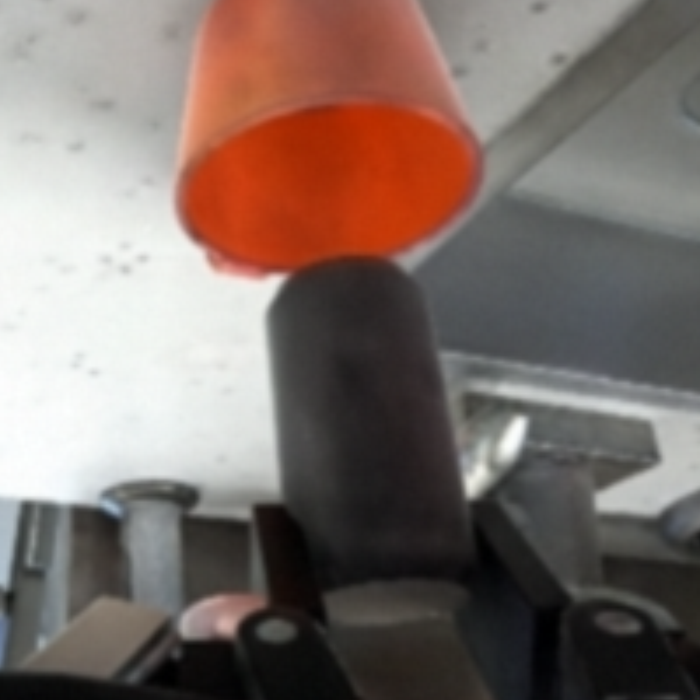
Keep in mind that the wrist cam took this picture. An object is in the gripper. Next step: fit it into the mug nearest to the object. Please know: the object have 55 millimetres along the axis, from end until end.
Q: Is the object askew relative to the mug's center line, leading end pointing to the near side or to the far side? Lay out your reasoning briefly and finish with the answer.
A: Leading end at [342, 294]
50 mm back along its center line: [383, 573]
If it were straight, that would be at [377, 578]
The difference has a component of 4.5 px to the near side
At about 1.64 px/mm, that's 4.5 / 1.64 = 2.7 mm
Its tail end leans asin(2.7 / 50) = 3° that way, so its leading end points to the far side
Answer: Far side

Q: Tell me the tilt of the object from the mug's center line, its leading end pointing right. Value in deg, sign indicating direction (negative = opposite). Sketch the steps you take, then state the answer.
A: Leading end at [342, 294]
50 mm back along its center line: [383, 573]
If it were straight, that would be at [377, 578]
The difference has a component of 6.1 px right
At about 6.73 px/mm, that's 6.1 / 6.73 = 0.9 mm
Its tail end leans asin(0.9 / 50) = 1° that way, so its leading end points left
Answer: -1

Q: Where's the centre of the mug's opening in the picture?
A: [327, 198]

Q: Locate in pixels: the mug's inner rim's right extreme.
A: [472, 177]

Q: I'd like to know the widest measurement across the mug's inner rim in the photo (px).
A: 288 px

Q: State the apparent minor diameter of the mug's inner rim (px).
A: 162 px

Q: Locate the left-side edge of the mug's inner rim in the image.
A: [187, 218]

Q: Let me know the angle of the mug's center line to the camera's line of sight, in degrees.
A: 56°

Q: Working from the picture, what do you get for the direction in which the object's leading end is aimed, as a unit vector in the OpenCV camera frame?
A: [-0.03, -0.87, 0.50]

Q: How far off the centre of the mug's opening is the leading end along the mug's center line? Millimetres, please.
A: 22.7 mm

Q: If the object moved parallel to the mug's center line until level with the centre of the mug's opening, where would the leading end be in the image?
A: [329, 187]
